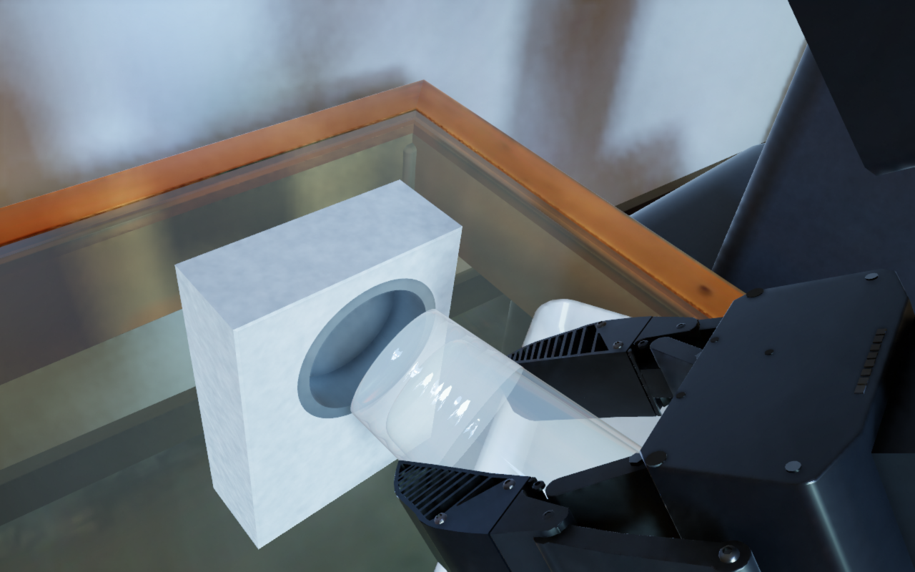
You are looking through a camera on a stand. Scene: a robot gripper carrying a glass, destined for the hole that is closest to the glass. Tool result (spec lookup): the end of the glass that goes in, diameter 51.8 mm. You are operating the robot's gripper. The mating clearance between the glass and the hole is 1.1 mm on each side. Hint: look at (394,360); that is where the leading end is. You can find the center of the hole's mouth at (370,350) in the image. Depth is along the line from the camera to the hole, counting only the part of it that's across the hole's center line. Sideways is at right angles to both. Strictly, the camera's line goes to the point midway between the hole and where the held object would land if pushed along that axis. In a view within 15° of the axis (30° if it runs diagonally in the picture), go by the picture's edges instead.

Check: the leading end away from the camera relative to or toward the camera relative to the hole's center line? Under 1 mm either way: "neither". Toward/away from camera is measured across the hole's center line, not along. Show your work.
Leading end at (394,360), hole at (370,350)
Gap along the axis ≈ 8.7 mm
Pushed straight in, it lands at (379,346)
Its miss has a component of 3.5 px away from the camera
Scale that way ≈ 1.41 px/mm
Offset = 3.5 / 1.41 = 2.5 mm
Answer: away
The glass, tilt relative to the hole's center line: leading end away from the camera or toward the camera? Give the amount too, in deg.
toward, 17 deg
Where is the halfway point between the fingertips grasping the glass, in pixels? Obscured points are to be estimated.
(453,439)
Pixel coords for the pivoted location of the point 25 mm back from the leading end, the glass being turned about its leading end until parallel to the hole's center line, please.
(438,402)
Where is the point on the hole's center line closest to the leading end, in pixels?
(385,364)
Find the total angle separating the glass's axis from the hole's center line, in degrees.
17 deg
